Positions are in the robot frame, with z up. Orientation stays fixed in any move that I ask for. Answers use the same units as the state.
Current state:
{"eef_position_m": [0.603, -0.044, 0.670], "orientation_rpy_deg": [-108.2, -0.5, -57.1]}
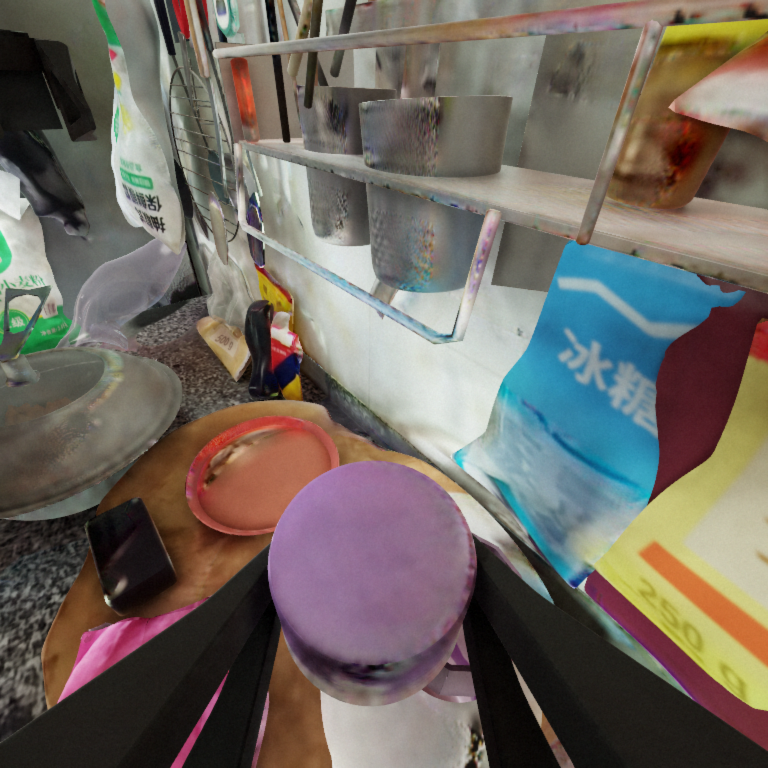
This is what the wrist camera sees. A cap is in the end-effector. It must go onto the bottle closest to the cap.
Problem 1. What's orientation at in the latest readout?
[-108.2, -0.5, -57.1]

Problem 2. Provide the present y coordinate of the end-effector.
-0.044 m
